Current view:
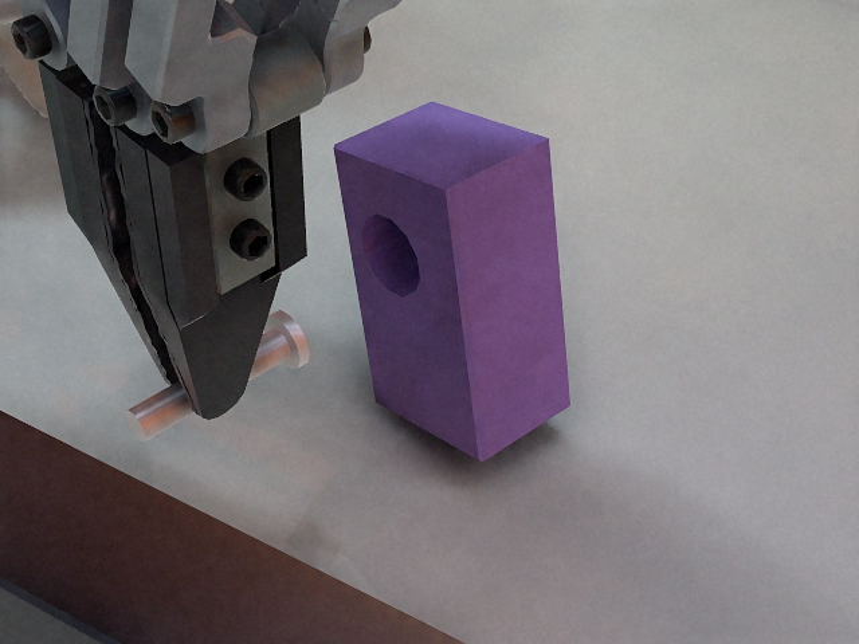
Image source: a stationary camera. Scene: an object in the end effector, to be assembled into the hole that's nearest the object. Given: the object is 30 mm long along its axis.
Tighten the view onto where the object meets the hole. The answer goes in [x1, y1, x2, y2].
[60, 50, 530, 520]
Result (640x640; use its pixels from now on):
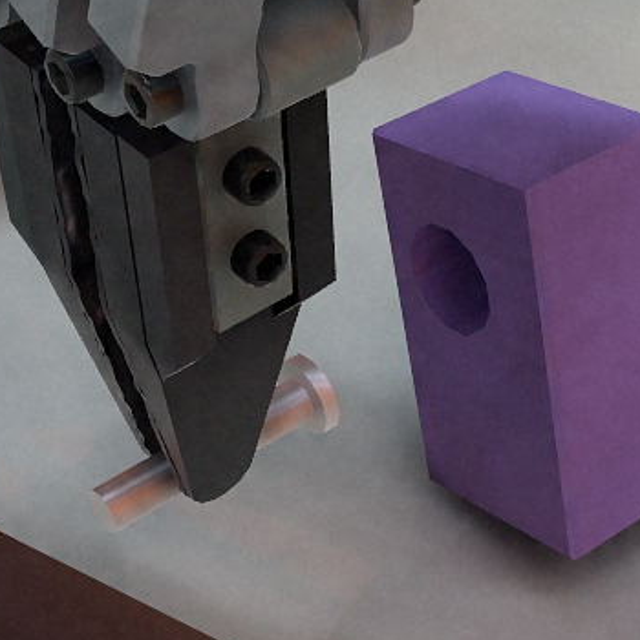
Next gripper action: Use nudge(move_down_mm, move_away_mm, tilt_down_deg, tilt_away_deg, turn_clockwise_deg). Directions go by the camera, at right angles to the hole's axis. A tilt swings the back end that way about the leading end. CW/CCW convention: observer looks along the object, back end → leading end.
nudge(-4.5, 4.5, -2, -2, 0)
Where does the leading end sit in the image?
(314, 390)
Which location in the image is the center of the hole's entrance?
(449, 280)
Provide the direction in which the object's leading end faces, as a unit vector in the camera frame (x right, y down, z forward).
[0.75, -0.45, 0.49]
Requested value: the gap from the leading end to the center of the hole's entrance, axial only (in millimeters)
27 mm
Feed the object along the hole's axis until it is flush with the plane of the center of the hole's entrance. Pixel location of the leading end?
(481, 302)
